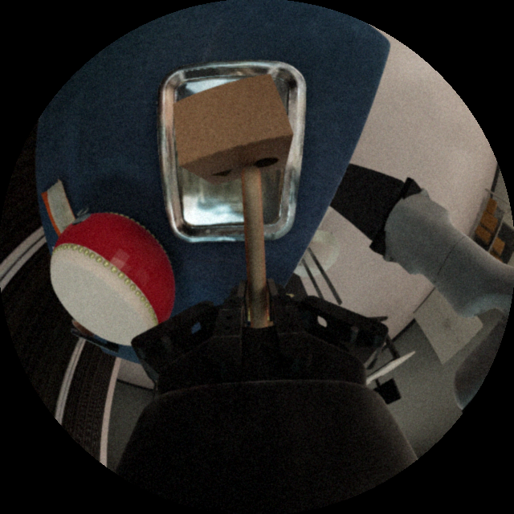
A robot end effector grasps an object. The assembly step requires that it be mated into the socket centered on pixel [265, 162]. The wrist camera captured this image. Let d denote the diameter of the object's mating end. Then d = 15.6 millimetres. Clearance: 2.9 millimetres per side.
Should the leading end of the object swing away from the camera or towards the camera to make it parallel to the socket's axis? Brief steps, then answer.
If it were straight, the object would be seen about 72° from end-on
It's seen about 70° from end-on
Its rear end leans 72 - 70 = 2° towards the camera, so its leading end points away from the camera
=> Towards
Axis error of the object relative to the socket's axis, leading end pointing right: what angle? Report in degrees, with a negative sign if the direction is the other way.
9
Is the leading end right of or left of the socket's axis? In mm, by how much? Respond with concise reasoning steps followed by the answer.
Leading end at (250, 167), socket at (265, 162)
Gap along the axis ≈ 1.6 mm
Pushed straight in, it lands at (250, 165)
Its miss has a component of 15.4 px left
Scale that way ≈ 1.21 px/mm
Offset = 15.4 / 1.21 = 12.7 mm
=> Left, 12.7 mm
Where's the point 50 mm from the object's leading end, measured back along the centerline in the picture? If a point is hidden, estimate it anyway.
(253, 226)
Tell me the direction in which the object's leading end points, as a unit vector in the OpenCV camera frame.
[-0.05, -0.99, -0.16]
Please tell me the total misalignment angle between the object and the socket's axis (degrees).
10°
